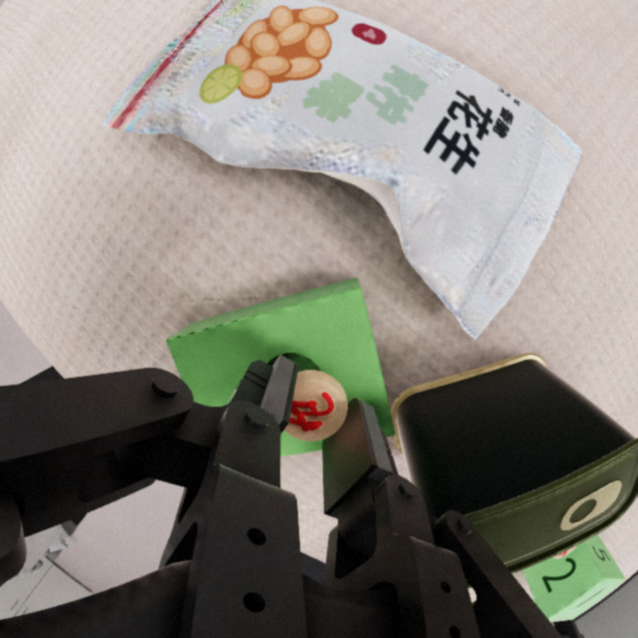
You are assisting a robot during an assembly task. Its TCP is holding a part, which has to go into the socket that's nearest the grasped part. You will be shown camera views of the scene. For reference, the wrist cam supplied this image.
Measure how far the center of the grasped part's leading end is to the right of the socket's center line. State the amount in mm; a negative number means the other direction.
8.4
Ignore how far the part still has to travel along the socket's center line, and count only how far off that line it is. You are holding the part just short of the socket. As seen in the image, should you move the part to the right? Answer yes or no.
No
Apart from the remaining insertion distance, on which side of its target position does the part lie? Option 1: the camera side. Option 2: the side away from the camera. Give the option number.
1
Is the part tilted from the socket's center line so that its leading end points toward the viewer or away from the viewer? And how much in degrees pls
Away, 4.2°
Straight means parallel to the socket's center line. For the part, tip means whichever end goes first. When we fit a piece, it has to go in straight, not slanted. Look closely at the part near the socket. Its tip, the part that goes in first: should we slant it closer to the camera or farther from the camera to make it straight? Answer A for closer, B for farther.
A
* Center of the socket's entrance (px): (292, 382)
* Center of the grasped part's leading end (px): (310, 399)
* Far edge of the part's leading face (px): (302, 427)
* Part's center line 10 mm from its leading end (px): (311, 412)
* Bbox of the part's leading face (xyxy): [277, 368, 344, 428]
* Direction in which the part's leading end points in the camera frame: [-0.03, -0.20, 0.98]
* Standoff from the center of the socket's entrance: 18.0 mm
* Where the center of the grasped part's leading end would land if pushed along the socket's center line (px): (314, 378)
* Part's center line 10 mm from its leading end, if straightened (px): (307, 414)
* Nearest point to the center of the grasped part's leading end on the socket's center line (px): (285, 403)
